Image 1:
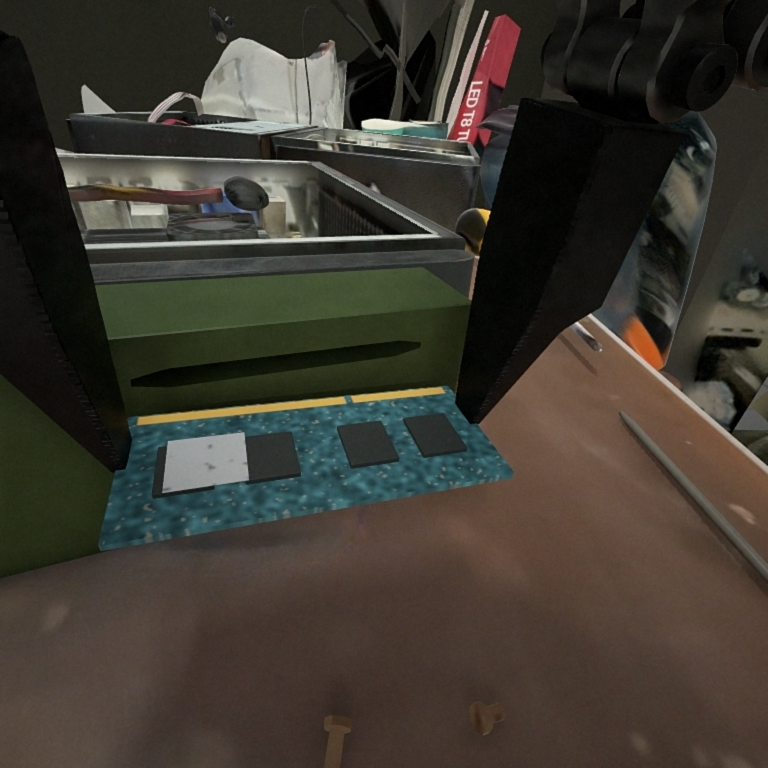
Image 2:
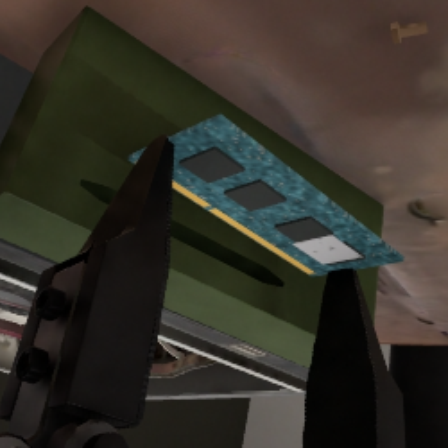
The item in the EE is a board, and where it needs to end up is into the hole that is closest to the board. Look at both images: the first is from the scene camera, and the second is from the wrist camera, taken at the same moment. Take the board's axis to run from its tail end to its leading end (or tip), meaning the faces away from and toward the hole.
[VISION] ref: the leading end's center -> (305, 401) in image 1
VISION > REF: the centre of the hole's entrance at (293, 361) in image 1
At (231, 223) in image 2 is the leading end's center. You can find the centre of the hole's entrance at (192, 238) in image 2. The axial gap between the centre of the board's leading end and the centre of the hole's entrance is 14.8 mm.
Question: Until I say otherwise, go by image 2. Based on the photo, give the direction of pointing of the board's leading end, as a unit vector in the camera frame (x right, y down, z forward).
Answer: [-0.72, 0.23, 0.66]

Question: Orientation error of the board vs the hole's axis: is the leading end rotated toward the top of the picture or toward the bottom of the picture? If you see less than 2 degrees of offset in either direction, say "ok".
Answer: up

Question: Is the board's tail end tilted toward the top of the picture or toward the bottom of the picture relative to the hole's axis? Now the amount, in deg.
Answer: 4 degrees down

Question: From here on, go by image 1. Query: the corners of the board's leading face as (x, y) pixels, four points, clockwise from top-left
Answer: (127, 417), (447, 385), (447, 389), (129, 421)

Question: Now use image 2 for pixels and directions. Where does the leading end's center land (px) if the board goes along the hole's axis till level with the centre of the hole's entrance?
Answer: (197, 235)

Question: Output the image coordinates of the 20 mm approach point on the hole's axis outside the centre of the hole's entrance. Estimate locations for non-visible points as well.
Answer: (239, 221)

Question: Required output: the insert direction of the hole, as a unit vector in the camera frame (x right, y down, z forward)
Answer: [-0.64, 0.27, 0.72]

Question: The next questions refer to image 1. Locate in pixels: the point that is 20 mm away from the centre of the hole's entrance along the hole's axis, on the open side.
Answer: (318, 408)

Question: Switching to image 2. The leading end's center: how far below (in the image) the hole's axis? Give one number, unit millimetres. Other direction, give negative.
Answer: -0.3

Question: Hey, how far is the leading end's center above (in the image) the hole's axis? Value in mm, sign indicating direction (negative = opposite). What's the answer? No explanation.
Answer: 0.3

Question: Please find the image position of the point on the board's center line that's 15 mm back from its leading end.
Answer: (275, 211)

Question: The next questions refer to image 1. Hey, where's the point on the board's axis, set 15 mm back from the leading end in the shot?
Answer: (318, 447)

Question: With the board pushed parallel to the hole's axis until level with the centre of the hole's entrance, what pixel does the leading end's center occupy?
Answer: (288, 367)

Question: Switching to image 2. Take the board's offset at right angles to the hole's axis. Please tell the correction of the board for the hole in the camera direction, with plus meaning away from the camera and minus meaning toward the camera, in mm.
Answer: -2.0 mm

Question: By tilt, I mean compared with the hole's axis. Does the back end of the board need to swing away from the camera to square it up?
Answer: No

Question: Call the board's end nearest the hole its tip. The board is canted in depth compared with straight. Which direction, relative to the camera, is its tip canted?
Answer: Toward the camera

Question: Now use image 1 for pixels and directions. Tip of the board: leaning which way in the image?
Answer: Right
